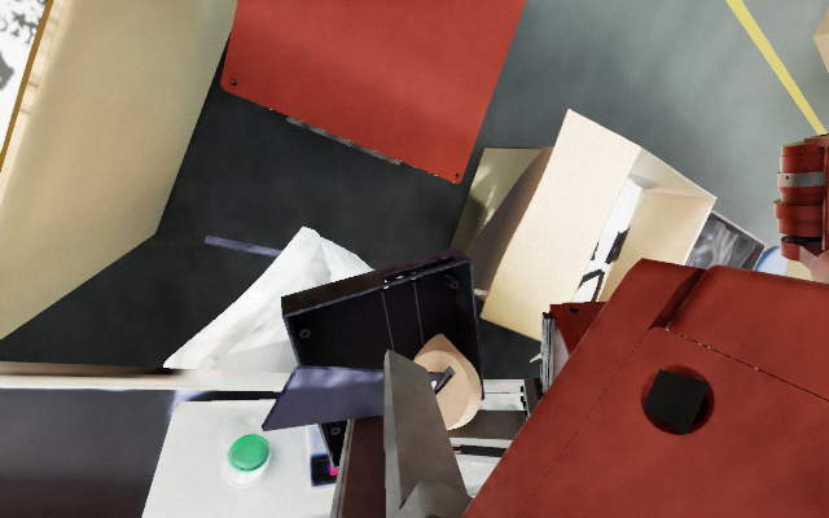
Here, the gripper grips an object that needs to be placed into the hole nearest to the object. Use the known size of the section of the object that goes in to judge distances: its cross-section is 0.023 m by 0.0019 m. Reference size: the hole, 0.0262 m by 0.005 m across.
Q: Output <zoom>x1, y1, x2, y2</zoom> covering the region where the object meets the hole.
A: <zoom>340, 330, 480, 470</zoom>
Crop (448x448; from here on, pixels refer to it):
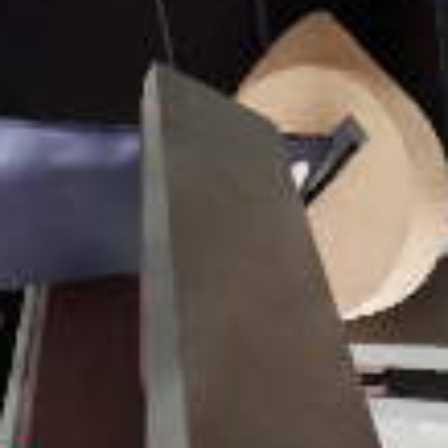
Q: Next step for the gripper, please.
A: Roll the object 12° clockwise, as seen from its rear end. Then slide it straight in.
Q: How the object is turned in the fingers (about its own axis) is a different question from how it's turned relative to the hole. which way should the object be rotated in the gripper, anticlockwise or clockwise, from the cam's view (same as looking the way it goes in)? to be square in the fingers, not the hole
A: clockwise
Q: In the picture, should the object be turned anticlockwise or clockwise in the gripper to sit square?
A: clockwise
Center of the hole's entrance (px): (303, 188)
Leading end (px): (302, 192)
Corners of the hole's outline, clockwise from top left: (341, 125), (358, 146), (265, 252), (249, 229)
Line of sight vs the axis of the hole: 28°
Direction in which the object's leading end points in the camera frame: [0.51, 0.30, 0.80]
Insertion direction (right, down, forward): [0.51, 0.31, 0.80]
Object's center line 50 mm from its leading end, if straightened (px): (140, 196)
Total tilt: 1°
